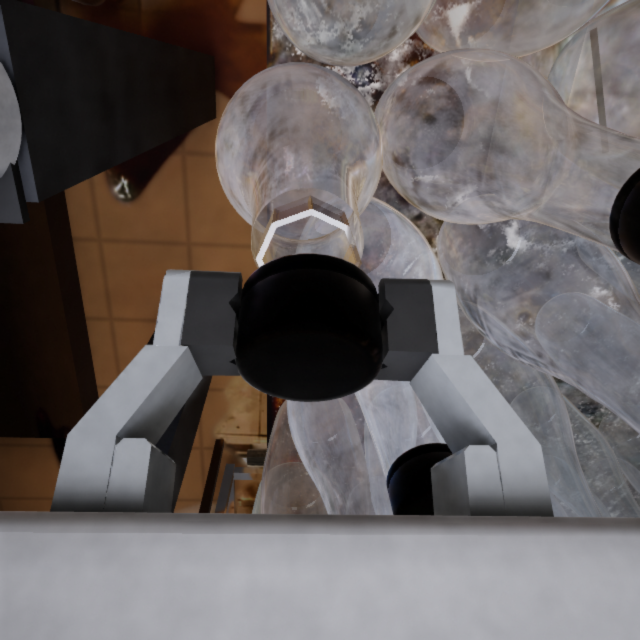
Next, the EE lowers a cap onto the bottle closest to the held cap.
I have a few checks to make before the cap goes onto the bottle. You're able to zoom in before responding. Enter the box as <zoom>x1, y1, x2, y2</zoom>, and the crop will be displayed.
<zoom>150, 180, 420, 450</zoom>
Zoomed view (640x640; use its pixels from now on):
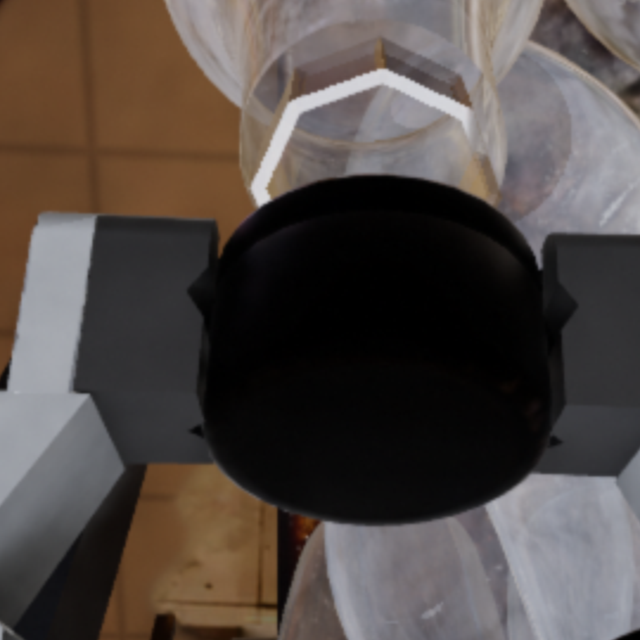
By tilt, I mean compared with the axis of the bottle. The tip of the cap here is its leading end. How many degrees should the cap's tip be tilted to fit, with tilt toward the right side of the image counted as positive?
-3°
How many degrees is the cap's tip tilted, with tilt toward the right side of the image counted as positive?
3°
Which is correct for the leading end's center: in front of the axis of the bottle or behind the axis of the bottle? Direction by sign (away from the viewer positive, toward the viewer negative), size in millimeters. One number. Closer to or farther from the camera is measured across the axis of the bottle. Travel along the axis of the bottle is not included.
+6
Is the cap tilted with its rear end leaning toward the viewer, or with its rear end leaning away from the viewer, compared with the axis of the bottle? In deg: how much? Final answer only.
Away, 26°
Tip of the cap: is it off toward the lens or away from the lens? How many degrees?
Toward the lens, 26°
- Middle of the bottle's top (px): (377, 192)
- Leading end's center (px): (378, 288)
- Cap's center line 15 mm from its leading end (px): (377, 422)
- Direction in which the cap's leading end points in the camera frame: [-0.01, -0.79, 0.62]
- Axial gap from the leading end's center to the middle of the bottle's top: 9 mm
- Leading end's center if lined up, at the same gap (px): (379, 227)
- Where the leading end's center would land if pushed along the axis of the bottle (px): (375, 249)
